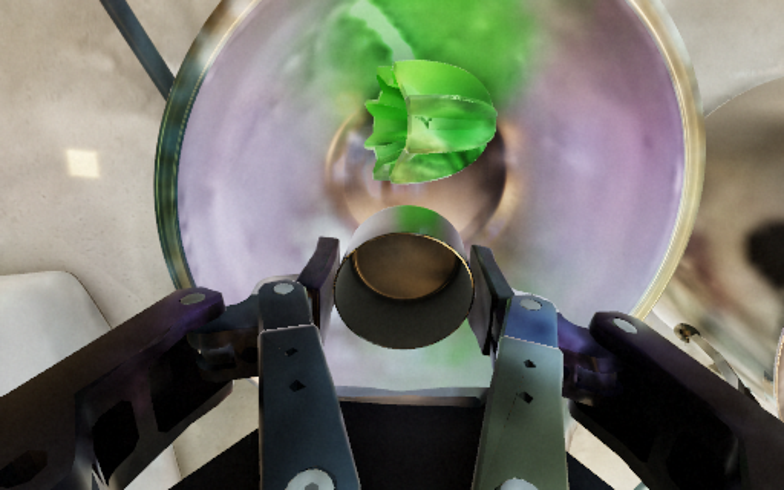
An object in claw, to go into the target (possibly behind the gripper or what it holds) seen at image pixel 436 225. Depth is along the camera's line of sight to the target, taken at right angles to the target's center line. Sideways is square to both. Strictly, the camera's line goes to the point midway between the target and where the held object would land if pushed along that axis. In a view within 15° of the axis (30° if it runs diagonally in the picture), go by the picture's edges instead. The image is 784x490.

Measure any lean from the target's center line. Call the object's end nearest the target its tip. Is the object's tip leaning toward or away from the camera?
It's leaning toward the camera.

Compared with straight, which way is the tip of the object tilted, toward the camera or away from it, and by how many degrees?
Toward the camera, 3°

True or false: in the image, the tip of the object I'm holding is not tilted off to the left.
True

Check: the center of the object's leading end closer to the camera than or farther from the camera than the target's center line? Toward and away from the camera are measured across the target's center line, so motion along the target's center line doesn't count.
Farther

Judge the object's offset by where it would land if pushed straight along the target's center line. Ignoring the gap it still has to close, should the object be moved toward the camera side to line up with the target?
Yes

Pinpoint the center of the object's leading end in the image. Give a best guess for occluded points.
x=405, y=256

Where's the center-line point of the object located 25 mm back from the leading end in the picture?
x=406, y=293

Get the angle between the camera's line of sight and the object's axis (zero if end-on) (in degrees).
27°

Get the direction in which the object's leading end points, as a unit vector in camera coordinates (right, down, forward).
[0.02, -0.43, 0.90]

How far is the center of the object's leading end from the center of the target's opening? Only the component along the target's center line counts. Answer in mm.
5.4 mm

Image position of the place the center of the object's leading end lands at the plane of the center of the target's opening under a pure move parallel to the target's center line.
x=404, y=251

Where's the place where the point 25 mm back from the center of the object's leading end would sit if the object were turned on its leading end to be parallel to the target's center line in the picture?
x=414, y=286
